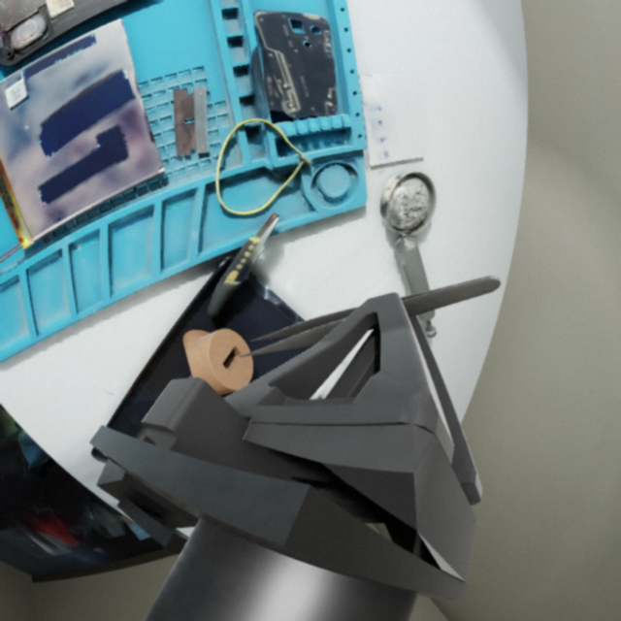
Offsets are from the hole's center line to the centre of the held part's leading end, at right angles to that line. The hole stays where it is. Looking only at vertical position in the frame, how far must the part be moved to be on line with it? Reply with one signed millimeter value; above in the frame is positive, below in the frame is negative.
-3 mm
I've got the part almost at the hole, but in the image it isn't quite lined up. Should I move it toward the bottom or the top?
bottom
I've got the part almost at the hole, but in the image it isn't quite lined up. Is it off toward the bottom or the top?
top
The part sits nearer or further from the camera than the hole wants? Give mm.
Nearer, 8 mm.
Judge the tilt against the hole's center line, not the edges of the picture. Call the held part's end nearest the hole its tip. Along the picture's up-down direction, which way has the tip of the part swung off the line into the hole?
Upward
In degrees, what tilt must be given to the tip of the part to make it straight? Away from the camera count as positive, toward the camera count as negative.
-8°
